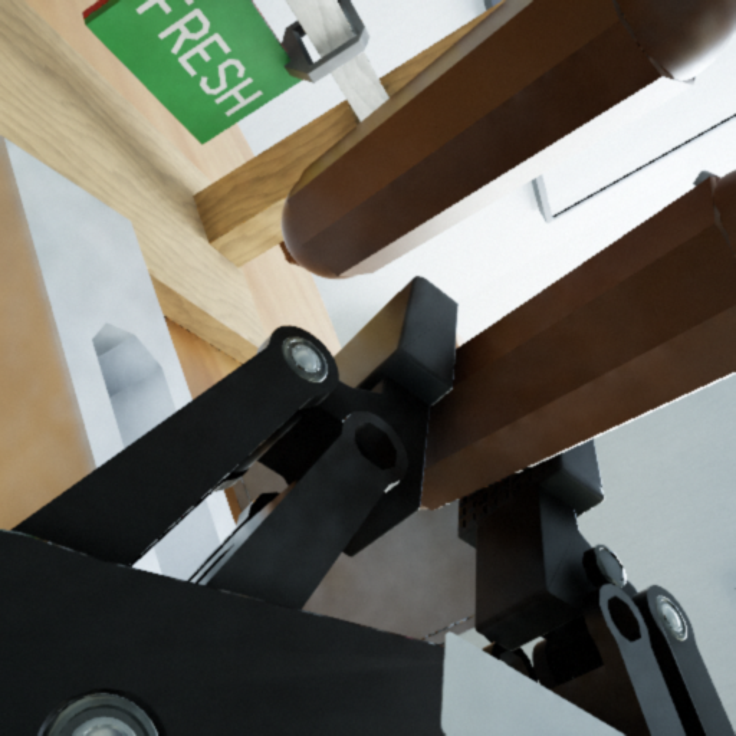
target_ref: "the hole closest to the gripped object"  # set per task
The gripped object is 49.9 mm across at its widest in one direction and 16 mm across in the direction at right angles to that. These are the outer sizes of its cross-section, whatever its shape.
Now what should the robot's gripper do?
Tilt the gripped object's rear end 35° away from the camera, pivoting on its leading end. Roll it 8° clockwise, as seen from its rear end. Move the gripped object 3 mm down in the image and 5 mm toward the camera. Then push it straight in.
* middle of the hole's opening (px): (167, 474)
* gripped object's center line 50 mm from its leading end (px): (643, 165)
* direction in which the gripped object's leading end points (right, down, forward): [-0.60, 0.35, 0.72]
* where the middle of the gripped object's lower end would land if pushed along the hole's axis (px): (172, 449)
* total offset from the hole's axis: 6 mm
